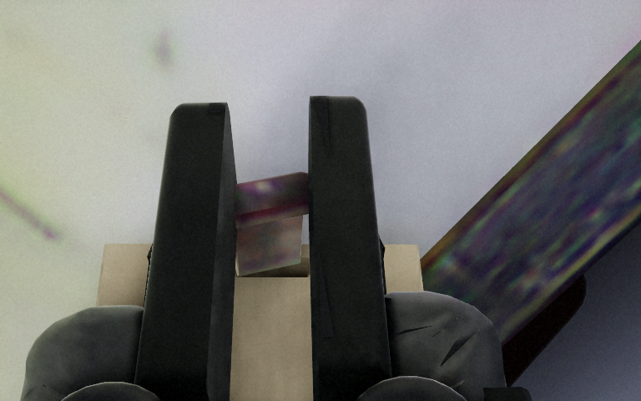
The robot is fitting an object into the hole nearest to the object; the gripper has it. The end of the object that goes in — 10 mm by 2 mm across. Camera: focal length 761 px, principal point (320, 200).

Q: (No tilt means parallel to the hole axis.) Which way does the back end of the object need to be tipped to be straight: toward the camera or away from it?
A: The back end needs to be tipped toward the camera.

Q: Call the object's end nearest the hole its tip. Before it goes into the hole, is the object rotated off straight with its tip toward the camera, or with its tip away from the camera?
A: It's rotated with its tip toward the camera.

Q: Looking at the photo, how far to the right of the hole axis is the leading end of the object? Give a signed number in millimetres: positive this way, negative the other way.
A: -0.7

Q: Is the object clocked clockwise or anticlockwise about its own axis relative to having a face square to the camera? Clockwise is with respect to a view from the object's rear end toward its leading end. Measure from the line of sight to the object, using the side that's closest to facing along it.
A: Anticlockwise

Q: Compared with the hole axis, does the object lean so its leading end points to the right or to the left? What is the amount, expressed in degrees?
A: 1 degree right

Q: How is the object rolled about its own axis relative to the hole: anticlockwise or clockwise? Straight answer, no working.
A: Anticlockwise

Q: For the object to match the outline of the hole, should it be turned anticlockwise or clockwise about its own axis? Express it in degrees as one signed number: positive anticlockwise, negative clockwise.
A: -14

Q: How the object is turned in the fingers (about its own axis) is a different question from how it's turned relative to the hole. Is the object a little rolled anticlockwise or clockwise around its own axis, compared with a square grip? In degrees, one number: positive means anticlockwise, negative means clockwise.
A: 14

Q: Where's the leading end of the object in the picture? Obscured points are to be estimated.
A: (268, 265)

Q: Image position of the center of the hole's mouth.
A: (272, 267)

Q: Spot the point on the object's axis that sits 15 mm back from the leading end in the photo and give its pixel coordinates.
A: (267, 210)

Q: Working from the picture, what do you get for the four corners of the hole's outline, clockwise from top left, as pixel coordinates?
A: (235, 257), (309, 257), (309, 277), (235, 277)

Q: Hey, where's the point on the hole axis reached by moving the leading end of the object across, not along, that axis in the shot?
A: (272, 264)

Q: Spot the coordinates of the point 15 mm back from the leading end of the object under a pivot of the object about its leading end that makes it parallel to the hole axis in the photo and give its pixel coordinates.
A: (269, 213)

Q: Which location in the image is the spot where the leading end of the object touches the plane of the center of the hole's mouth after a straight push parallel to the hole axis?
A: (268, 268)
